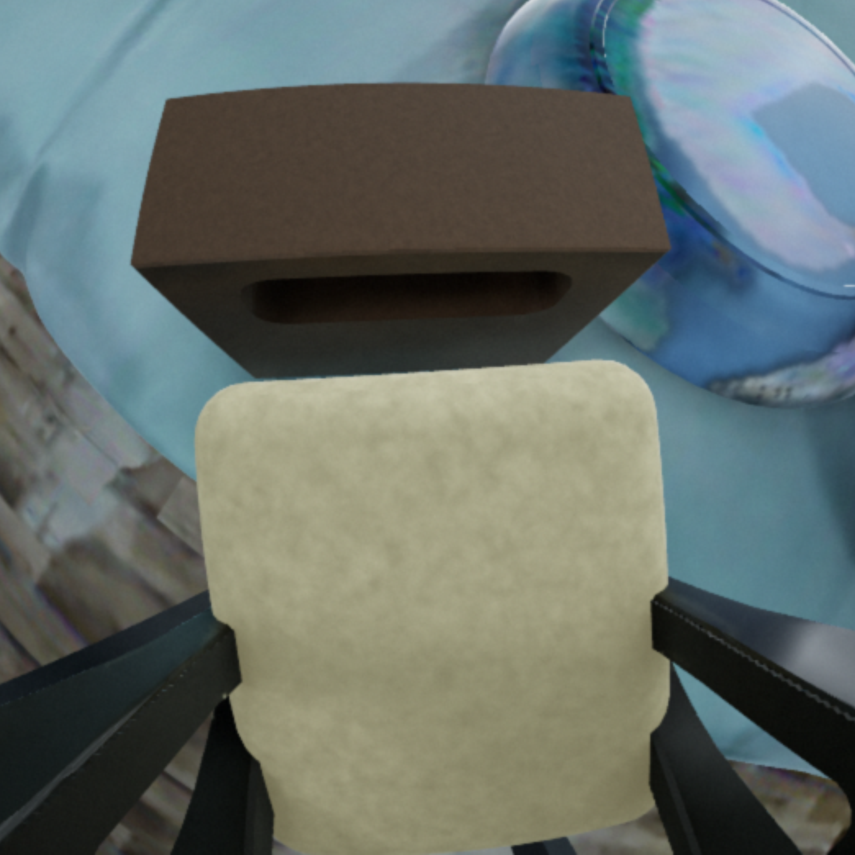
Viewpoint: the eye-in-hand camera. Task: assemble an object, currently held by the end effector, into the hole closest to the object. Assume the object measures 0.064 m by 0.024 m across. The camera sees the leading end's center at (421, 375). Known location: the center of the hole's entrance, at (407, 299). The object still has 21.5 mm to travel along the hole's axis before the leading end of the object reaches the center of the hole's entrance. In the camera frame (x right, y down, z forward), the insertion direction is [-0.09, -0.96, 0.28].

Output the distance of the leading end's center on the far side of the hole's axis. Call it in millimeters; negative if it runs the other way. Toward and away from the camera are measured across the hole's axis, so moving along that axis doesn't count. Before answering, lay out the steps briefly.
Leading end at (421, 375), hole at (407, 299)
Gap along the axis ≈ 21.5 mm
Pushed straight in, it lands at (414, 238)
Its miss has a component of 59.5 px nearer to the camera
Scale that way ≈ 2.2 px/mm
Offset = 59.5 / 2.2 = 27.0 mm
Final answer: -27.0
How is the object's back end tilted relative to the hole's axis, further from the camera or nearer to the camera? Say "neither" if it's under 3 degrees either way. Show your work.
If it were straight, the object would be seen about 78° from end-on
It's seen about 84° from end-on
Its back end leans 84 - 78 = 6° further from the camera, so its leading end points nearer to the camera
Final answer: further
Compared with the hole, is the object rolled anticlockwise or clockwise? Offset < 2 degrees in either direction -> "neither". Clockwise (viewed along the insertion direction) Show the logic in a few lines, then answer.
Across its leading end, its midline runs from (228, 386) to (614, 361)
Matched to the hole, that would run from (225, 385) to (609, 362)
So it's rolled about 3° anticlockwise
Final answer: anticlockwise
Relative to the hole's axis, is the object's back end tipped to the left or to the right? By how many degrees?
0 degrees
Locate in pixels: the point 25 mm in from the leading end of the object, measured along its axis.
(435, 550)
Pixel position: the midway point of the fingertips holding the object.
(441, 610)
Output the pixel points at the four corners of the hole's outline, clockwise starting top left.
(228, 281), (584, 270), (548, 314), (260, 325)
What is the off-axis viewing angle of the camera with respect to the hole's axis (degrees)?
70
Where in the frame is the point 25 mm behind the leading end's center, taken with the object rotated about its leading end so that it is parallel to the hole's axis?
(435, 553)
